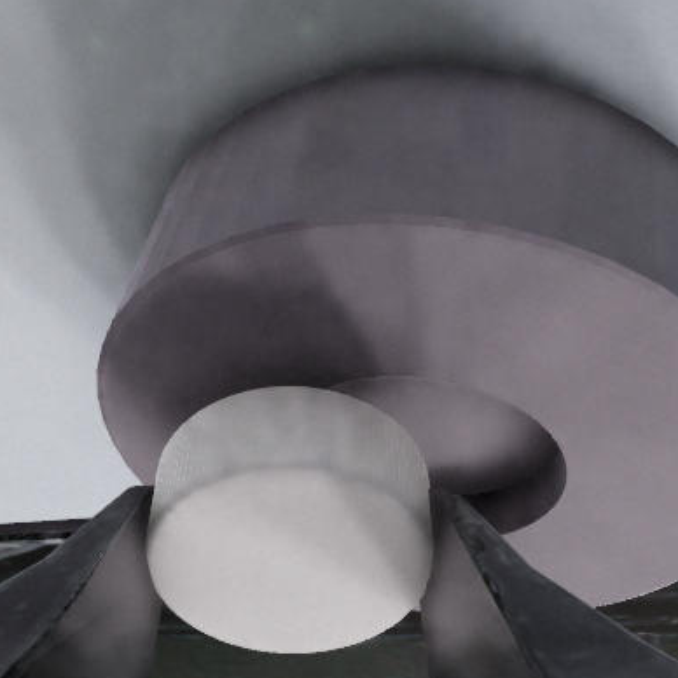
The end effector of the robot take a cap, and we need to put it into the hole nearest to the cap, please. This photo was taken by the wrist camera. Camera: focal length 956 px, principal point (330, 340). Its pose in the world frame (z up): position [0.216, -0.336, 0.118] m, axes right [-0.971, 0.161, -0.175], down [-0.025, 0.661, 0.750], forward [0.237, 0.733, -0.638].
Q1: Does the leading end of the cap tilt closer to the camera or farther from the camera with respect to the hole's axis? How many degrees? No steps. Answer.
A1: 14° farther
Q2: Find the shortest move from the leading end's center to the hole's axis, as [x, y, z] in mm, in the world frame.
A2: [-18.6, 3.7, 0.0]
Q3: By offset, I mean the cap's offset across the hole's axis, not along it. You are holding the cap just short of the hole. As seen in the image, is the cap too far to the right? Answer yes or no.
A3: No
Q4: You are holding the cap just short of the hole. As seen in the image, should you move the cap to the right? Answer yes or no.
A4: Yes
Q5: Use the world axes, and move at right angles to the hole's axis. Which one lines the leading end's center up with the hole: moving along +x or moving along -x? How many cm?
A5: 1.86 cm -x
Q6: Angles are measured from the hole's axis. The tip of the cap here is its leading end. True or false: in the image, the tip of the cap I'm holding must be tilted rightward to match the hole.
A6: True
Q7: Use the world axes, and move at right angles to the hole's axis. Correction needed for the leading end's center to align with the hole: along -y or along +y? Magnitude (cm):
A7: 0.37 cm +y
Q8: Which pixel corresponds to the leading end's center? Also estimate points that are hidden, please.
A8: (293, 490)
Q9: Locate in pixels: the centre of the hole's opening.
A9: (418, 467)
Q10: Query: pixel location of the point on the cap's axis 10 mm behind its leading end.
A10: (290, 538)
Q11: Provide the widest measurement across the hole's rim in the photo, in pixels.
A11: 292
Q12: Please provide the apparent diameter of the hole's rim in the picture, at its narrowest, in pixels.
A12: 161
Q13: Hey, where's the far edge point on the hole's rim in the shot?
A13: (399, 536)
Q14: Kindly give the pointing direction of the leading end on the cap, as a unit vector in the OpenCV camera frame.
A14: [0.00, -0.60, 0.80]
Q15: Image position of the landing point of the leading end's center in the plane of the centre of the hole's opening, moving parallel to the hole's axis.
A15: (303, 448)
